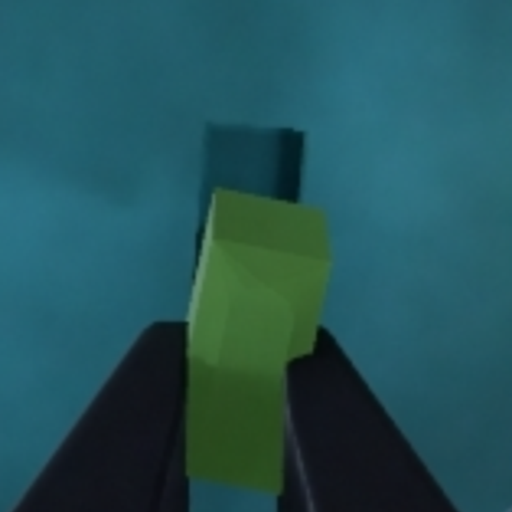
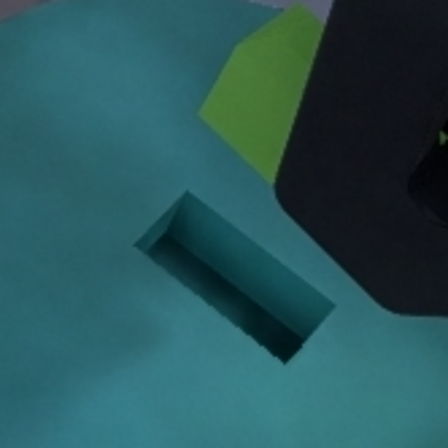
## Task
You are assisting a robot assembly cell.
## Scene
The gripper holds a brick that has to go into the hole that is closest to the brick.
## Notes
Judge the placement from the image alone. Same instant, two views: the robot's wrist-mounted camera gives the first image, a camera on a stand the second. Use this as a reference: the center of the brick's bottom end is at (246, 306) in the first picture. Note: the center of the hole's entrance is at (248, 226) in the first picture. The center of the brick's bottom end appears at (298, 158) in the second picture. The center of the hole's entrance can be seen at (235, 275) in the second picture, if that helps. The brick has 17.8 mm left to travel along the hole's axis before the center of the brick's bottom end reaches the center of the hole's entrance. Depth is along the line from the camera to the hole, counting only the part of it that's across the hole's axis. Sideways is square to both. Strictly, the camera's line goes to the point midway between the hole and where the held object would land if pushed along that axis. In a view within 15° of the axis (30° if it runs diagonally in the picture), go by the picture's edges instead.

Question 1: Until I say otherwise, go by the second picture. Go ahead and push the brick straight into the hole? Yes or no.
No. Roll the brick 7.2° counterclockwise, as seen from its rear end. Then guide it straight in.

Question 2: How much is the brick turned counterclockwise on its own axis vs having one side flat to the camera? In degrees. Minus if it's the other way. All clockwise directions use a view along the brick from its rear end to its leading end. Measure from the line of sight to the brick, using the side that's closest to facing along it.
-15.1

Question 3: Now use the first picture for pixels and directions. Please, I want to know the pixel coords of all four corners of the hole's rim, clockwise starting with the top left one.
(204, 122), (308, 130), (292, 329), (189, 321)

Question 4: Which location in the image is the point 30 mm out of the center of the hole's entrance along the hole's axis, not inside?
(246, 386)

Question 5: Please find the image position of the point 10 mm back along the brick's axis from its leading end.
(246, 370)

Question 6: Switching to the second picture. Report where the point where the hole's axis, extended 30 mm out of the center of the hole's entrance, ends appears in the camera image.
(355, 71)

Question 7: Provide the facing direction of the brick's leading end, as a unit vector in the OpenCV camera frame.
[-0.25, 0.60, 0.76]

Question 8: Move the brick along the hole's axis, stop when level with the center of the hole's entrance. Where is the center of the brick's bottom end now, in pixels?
(231, 273)

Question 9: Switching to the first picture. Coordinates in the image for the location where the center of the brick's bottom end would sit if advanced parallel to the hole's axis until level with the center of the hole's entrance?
(247, 222)
